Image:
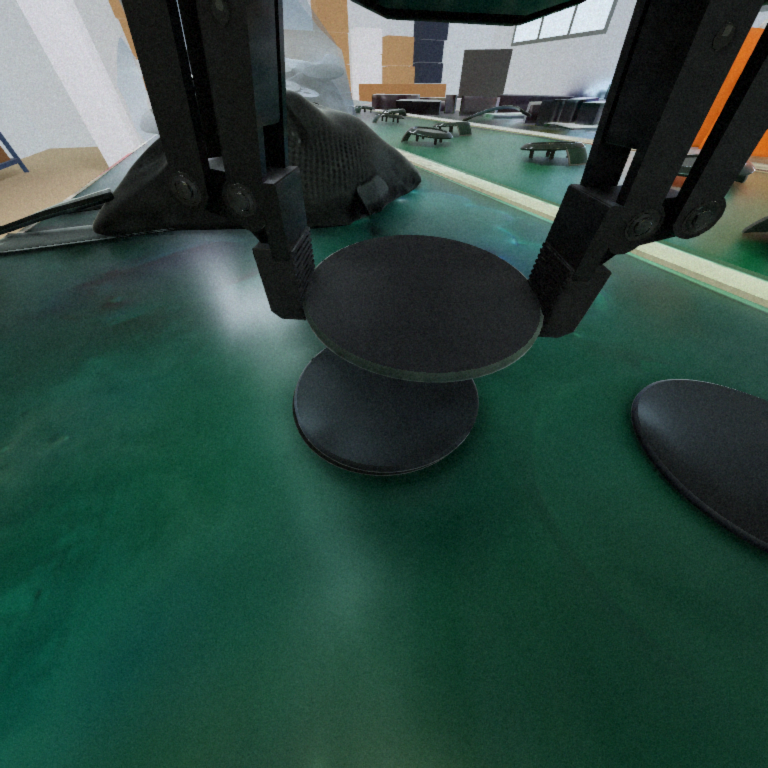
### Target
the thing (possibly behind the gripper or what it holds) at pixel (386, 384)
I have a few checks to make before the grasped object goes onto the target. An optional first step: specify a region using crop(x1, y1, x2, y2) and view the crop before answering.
crop(170, 150, 600, 580)
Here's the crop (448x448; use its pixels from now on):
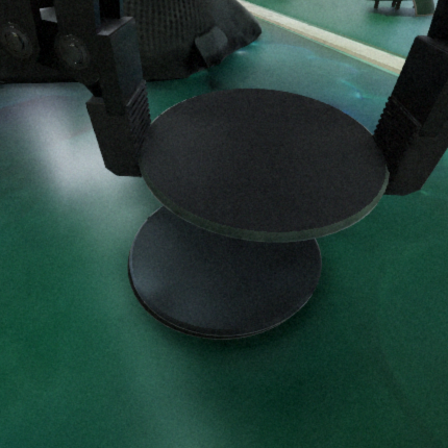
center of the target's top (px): (225, 244)
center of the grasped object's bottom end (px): (260, 150)
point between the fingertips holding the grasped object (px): (258, 173)
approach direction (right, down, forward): [-0.01, 0.69, 0.72]
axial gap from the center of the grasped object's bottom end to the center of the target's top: 32.0 mm
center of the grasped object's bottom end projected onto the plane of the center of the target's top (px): (251, 236)
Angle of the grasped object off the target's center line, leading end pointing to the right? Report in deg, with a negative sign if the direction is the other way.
-1.4
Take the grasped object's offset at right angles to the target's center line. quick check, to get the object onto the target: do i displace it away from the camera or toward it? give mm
toward the camera, 4.6 mm
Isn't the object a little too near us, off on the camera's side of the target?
No
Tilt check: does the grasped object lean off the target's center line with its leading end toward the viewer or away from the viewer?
away
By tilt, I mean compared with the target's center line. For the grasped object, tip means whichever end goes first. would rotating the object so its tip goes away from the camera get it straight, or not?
no
